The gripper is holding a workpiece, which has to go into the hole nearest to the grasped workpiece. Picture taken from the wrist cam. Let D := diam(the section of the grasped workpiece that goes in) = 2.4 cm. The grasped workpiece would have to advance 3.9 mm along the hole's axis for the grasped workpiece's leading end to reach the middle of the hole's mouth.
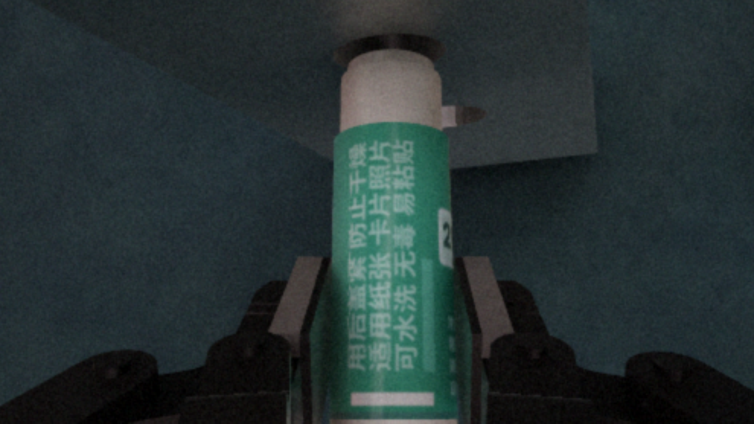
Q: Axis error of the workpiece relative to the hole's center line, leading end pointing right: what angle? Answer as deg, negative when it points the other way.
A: 3
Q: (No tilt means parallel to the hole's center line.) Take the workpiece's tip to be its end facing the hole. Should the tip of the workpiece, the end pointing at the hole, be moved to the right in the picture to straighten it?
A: No
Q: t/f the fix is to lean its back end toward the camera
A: false
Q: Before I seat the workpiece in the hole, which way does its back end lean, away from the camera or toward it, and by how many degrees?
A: Toward the camera, by 6 degrees.
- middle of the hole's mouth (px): (389,54)
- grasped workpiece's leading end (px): (390,67)
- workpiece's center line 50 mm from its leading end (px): (392,301)
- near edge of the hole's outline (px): (388,34)
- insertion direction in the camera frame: [-0.06, -0.98, 0.21]
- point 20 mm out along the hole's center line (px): (395,142)
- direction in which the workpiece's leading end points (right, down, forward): [0.00, -0.95, 0.32]
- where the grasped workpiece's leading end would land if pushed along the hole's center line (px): (389,50)
